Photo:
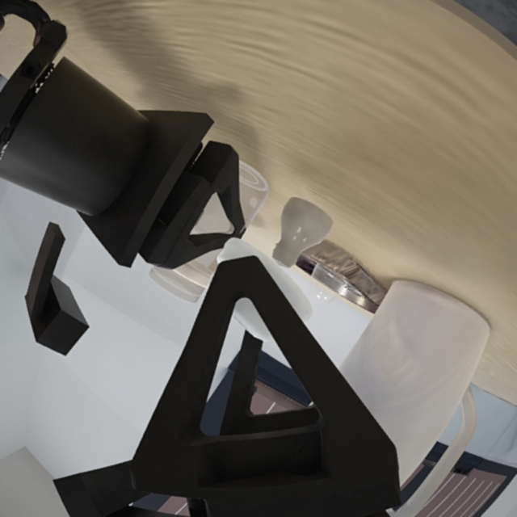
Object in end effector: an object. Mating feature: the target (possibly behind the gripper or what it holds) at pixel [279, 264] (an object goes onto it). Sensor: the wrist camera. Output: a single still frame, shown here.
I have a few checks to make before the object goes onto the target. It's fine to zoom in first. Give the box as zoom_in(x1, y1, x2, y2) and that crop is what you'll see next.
zoom_in(170, 180, 350, 360)
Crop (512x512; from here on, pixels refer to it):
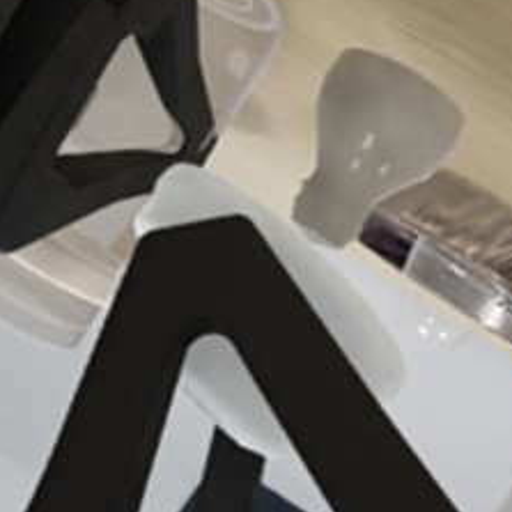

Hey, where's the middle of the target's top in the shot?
[313, 238]

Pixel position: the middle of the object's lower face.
[285, 281]

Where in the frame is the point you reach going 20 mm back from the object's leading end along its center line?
[199, 372]

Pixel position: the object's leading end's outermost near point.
[318, 245]

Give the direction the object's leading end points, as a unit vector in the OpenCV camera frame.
[0.68, -0.69, 0.26]

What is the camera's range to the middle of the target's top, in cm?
11.9 cm

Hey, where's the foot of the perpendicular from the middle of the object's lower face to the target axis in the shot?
[286, 282]

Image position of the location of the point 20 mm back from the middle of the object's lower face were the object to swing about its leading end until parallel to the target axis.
[220, 386]

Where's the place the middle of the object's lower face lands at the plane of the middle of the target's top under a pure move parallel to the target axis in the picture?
[312, 237]

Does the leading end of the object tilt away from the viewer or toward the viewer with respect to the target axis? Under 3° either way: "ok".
Away

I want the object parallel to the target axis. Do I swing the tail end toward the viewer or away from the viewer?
Away

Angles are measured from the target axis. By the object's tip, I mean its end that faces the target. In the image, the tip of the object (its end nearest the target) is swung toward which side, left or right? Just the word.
right

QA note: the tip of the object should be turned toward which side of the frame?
Left

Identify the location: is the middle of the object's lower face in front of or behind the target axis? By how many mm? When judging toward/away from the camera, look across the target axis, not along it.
Can't tell exactly from this view: probably between 19.0 mm in front and 3.0 mm behind. A closer look or another angle would help.

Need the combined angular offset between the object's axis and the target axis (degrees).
18°
